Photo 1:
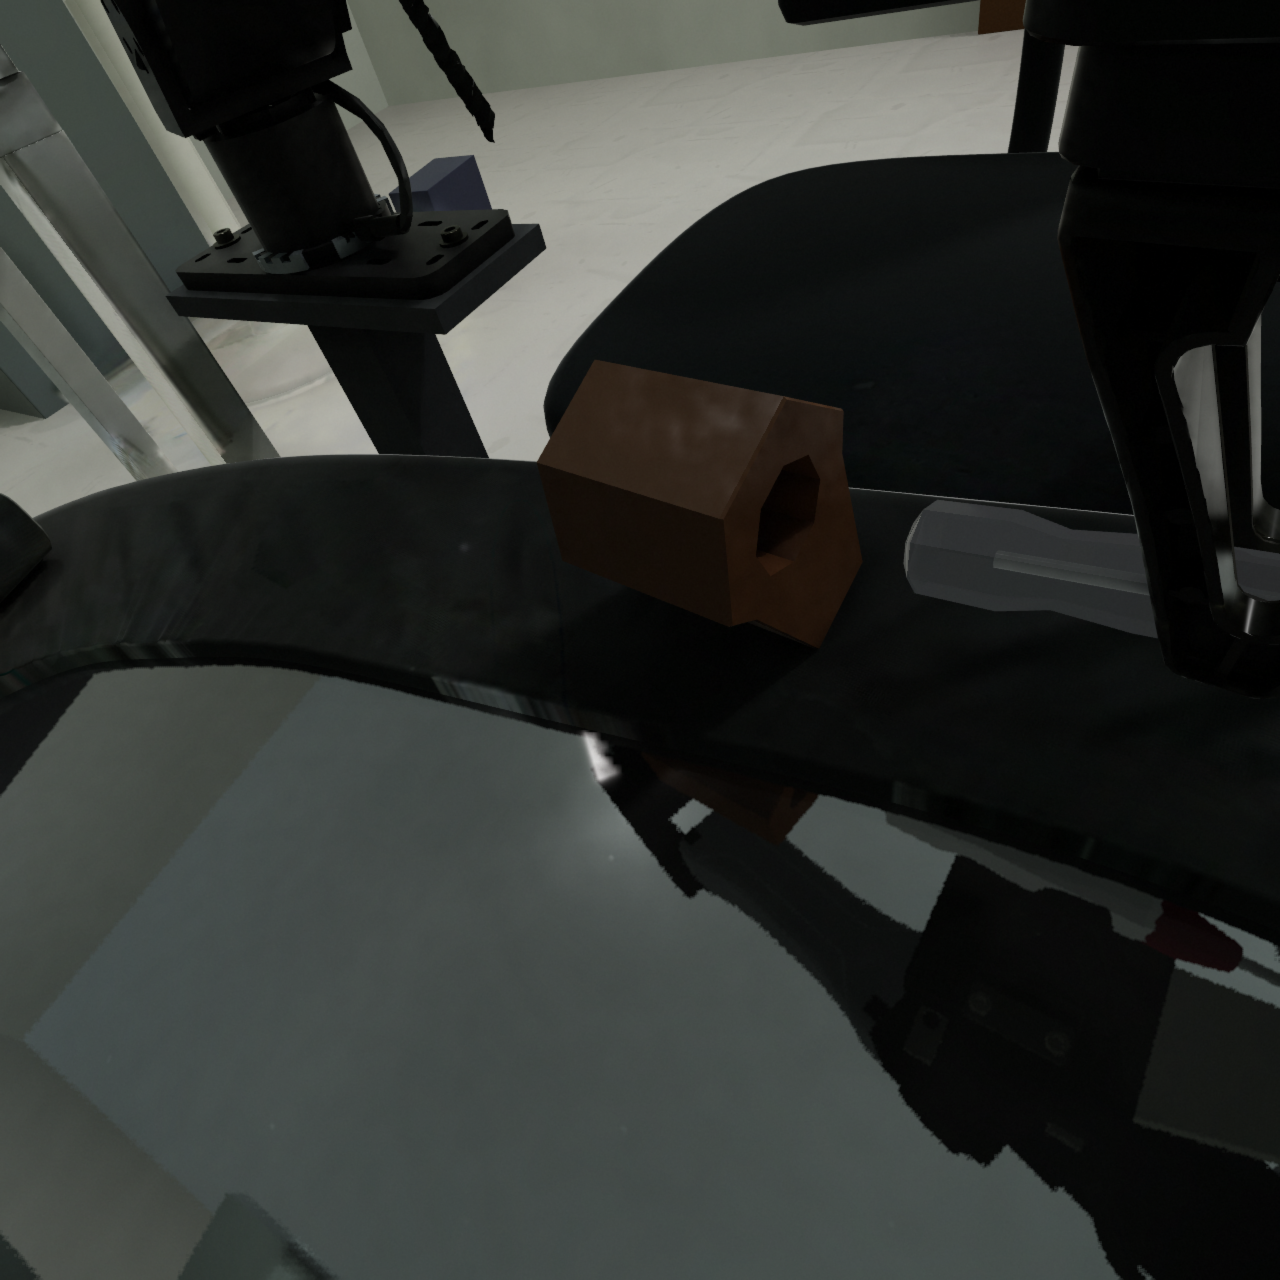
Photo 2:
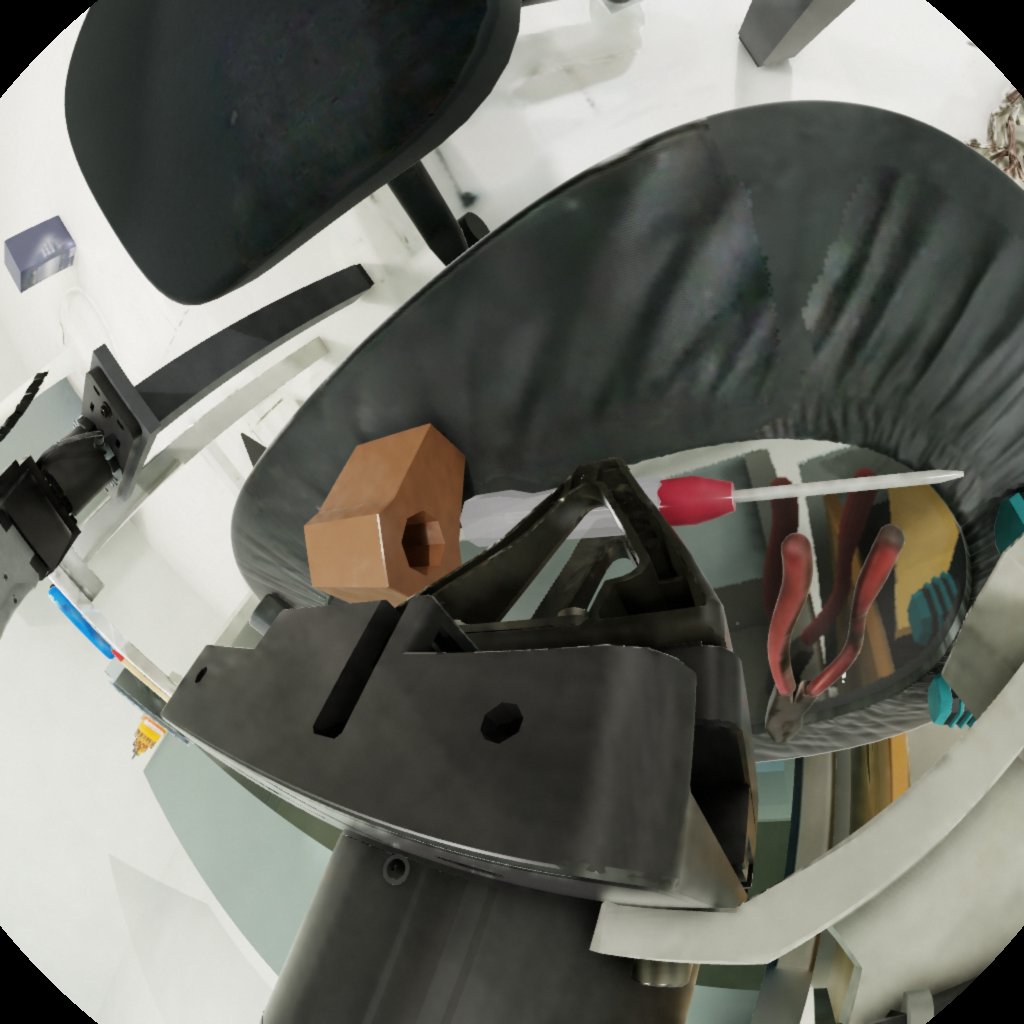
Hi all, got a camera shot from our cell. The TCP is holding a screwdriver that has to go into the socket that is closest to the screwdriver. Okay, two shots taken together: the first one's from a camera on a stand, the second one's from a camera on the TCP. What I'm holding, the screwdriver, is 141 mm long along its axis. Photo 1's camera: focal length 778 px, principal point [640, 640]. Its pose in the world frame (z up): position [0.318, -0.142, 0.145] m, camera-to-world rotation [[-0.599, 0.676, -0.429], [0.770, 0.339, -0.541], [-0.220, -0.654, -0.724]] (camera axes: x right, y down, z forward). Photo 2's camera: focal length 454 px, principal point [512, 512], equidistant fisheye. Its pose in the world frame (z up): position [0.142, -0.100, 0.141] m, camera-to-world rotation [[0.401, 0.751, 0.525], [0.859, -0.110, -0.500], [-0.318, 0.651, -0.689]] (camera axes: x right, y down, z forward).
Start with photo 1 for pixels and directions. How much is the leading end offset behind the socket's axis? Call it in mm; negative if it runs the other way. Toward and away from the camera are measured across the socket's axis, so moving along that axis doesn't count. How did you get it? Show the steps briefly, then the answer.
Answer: Photo 1: leading end at [914, 544], socket at [789, 516]
Photo 2: leading end at [472, 521], socket at [424, 542]
Let g be the gap along the axis, d the offset away from photo 1's camera, and s the offset downward in photo 1
s ≈ -1.3 mm
In photo 1 it looks 22.8 mm out along the axis: 0.9 g + 0.43 d = 22.8
In photo 2 it looks -5.6 mm across the axis (down is positive): -1.0 d + 0.08 s = -5.6
Solving: g = 22.7 mm, d = 5.5 mm
So: 5.5

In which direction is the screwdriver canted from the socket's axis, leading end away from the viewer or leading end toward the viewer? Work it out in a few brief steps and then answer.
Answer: If it were straight, the screwdriver would be seen about 73° from end-on
It's seen about 71° from end-on
Its back end leans 73 - 71 = 2° toward the viewer, so its leading end points away from the viewer
So: Away

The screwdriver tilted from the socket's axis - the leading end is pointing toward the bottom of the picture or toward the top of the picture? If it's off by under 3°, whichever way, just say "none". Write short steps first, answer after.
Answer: Leading end at [914, 544]
30 mm back along its center line: [1102, 577]
If it were straight, that would be at [1096, 596]
The difference has a component of 20.1 px toward the top of the picture
At about 6.55 px/mm, that's 20.1 / 6.55 = 3.1 mm
Its back end leans asin(3.1 / 30) = 6° that way, so its leading end points toward the bottom of the picture
So: Down

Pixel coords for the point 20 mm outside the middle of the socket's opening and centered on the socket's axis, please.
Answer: [888, 545]

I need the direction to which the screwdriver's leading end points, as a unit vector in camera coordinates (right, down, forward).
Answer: [-0.77, -0.24, 0.59]

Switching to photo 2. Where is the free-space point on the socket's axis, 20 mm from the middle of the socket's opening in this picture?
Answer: [469, 538]

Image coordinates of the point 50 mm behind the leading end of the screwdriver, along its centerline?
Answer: [614, 508]

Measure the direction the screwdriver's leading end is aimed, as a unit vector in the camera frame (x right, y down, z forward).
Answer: [-0.80, 0.08, 0.59]

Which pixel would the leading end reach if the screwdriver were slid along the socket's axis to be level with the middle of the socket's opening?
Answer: [421, 527]

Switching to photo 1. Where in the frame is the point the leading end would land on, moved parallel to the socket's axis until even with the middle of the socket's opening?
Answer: [803, 513]

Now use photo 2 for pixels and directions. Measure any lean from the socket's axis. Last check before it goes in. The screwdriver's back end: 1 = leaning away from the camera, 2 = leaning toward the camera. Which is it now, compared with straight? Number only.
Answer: 2
